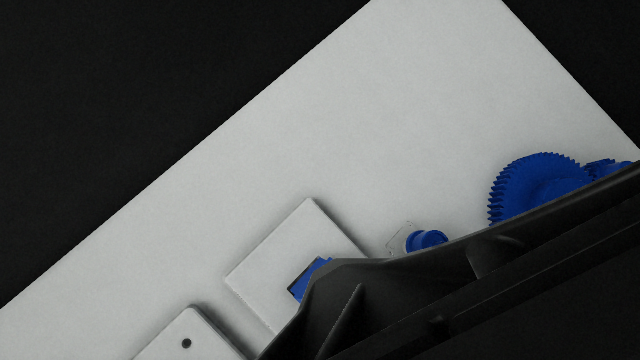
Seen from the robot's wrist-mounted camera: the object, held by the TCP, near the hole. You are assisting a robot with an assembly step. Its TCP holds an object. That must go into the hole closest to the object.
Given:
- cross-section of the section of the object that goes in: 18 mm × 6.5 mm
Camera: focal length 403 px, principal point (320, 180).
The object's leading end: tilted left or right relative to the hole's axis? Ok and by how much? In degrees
Can't tell exactly from this view: somewhere between 20 degrees left and 8 degrees right. I'd look again from closer, or from another side.
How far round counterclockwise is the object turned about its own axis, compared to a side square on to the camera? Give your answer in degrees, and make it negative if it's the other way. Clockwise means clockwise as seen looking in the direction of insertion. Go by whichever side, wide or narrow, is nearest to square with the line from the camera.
-11
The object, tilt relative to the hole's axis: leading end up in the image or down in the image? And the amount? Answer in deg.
Unclear from this view: somewhere between 15 degrees up and 14 degrees down. A closer look or another angle would help.
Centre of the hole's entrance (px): (308, 278)
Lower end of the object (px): (310, 278)
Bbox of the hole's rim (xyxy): [286, 254, 330, 301]
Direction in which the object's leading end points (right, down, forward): [-0.39, -0.03, 0.92]
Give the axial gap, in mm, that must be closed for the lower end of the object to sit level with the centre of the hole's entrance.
Unclear from nearly end-on: probably 0 to 18 mm. A look from the side would settle it.
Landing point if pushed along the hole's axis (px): (308, 277)
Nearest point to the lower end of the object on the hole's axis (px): (310, 278)
